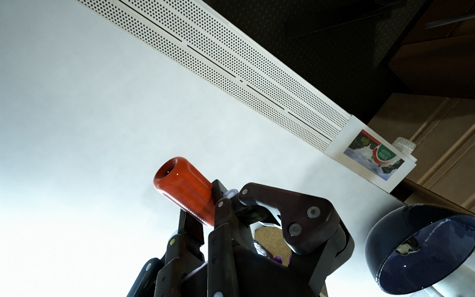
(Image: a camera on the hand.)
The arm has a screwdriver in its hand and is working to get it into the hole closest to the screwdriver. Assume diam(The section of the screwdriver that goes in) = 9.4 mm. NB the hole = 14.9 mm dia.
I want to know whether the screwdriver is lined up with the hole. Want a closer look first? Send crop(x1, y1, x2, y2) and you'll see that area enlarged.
crop(210, 190, 310, 290)
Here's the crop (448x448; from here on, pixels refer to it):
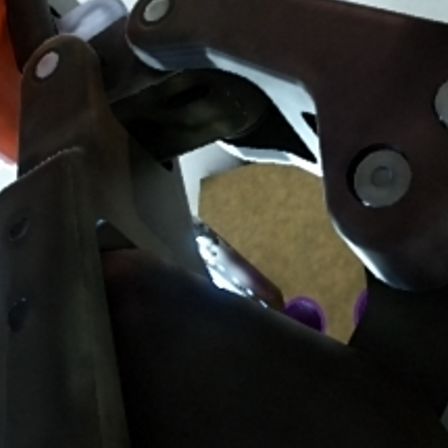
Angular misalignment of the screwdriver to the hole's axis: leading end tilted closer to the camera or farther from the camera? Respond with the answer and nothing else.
farther
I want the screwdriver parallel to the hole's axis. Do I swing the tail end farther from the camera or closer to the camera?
farther
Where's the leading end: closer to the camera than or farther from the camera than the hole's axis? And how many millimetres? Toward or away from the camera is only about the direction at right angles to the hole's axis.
farther, 0.9 mm
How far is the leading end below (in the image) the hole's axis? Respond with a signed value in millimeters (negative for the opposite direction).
-0.4
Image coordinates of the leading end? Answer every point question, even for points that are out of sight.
(285, 316)
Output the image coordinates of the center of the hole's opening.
(299, 329)
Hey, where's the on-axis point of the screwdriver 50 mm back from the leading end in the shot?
(203, 247)
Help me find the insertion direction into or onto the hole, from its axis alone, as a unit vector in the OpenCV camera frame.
[0.62, 0.68, 0.39]
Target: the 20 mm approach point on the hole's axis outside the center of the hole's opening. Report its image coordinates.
(260, 298)
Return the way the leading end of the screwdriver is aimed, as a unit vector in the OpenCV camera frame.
[0.52, 0.68, 0.51]
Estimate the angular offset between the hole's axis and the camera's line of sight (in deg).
37 deg
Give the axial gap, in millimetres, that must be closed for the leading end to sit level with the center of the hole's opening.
6.5 mm
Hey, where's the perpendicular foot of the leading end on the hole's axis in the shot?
(286, 319)
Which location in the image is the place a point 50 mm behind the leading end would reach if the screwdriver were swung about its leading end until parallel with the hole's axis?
(181, 233)
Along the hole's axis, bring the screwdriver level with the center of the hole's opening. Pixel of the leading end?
(297, 326)
